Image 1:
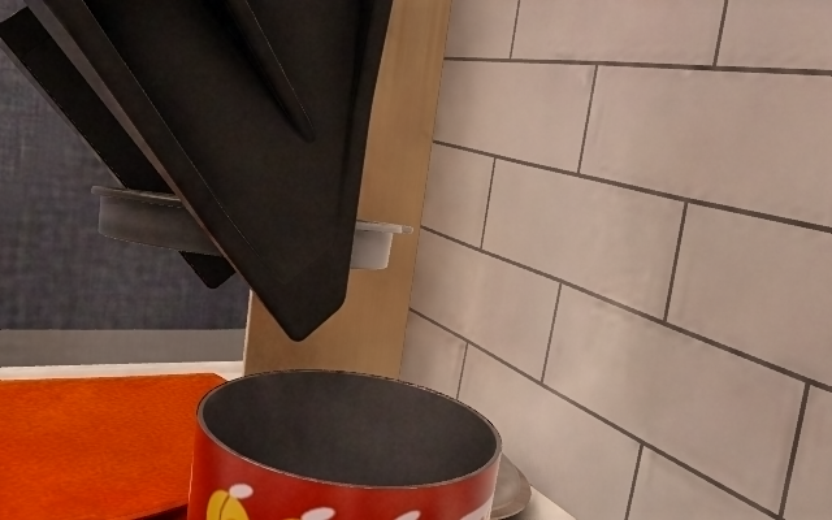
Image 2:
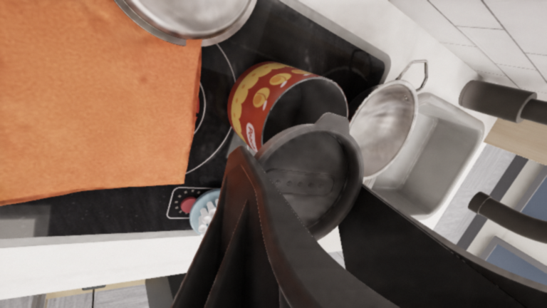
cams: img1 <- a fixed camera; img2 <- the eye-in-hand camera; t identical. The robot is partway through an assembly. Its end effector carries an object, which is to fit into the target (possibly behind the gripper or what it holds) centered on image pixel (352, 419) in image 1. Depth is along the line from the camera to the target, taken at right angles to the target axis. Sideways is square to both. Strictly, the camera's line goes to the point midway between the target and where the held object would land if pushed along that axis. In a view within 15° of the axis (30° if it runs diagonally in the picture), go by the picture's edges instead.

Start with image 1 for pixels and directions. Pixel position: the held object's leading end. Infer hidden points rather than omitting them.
[247, 251]

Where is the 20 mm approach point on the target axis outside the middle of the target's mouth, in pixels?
[364, 329]

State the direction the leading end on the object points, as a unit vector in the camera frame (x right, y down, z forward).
[-0.13, 0.99, 0.05]

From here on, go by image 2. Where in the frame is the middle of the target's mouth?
[308, 130]

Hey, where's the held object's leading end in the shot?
[298, 182]

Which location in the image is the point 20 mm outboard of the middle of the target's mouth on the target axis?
[329, 143]

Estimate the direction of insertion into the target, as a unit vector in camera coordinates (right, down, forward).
[-0.49, -0.43, 0.76]

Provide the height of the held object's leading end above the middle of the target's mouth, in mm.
31 mm

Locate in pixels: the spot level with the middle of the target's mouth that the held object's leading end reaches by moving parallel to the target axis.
[268, 155]

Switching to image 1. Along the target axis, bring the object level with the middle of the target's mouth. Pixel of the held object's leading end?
[232, 388]

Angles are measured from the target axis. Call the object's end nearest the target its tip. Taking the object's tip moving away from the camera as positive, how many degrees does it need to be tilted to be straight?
7°

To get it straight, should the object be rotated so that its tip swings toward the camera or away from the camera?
Away from the camera

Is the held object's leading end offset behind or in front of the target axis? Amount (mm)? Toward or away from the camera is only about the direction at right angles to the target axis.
Behind, 12 mm

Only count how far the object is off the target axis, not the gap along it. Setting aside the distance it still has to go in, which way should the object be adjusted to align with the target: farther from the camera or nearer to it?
Nearer
